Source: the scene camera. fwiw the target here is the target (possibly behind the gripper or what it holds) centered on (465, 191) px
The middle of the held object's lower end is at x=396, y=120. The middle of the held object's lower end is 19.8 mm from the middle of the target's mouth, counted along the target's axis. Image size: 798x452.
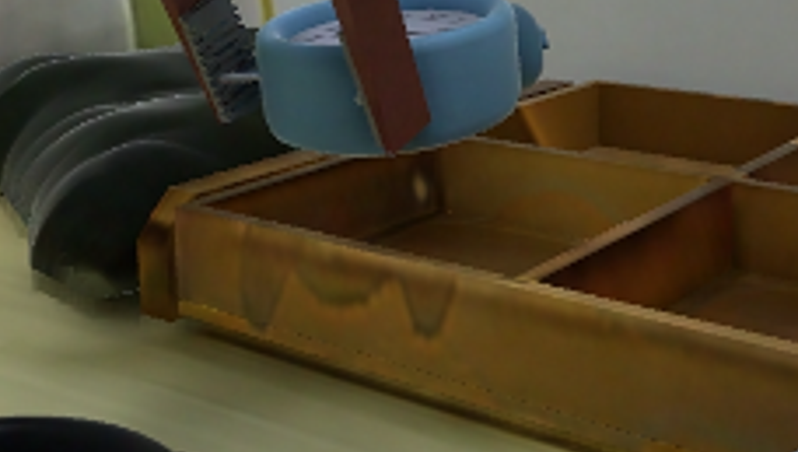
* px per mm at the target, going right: 3.0
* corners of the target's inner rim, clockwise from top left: x=199, y=205, x=432, y=133, x=716, y=178, x=514, y=277
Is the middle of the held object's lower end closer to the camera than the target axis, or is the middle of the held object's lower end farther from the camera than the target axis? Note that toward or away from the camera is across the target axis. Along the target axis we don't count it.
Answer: farther
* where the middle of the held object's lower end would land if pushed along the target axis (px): x=397, y=176
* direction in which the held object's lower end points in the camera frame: [0.09, 0.97, 0.23]
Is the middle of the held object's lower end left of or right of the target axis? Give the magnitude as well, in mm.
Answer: left, 22.9 mm
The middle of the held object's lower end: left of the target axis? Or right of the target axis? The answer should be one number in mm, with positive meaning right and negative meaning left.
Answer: -22.9
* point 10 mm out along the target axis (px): x=465, y=162
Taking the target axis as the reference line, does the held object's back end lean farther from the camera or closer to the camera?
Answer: closer
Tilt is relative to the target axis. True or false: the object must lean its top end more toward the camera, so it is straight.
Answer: False
